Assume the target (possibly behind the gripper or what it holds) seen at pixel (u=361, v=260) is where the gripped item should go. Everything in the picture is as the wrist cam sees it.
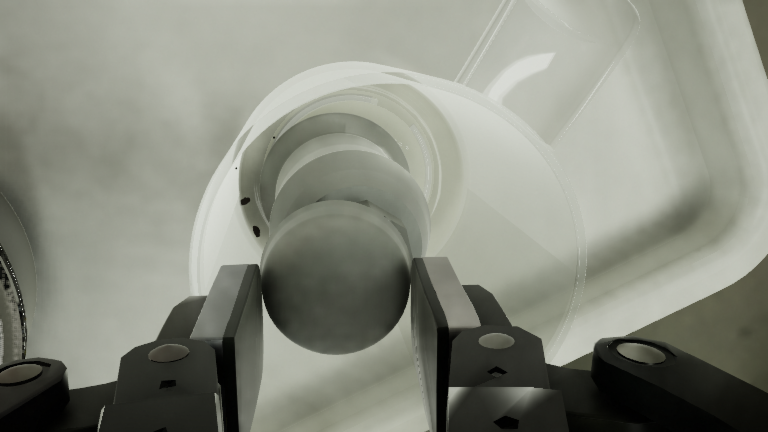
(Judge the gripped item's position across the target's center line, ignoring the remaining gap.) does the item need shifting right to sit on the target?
yes
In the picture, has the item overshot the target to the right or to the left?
It has overshot to the left.
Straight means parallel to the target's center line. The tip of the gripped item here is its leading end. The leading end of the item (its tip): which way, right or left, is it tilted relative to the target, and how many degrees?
Right, 4°
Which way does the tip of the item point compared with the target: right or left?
Right
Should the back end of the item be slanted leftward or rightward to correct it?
It should be slanted rightward.
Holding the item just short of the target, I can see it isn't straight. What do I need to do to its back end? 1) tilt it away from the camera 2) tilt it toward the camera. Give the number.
1
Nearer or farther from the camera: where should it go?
farther
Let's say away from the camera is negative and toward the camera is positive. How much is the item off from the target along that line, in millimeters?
+5 mm
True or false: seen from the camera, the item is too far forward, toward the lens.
True
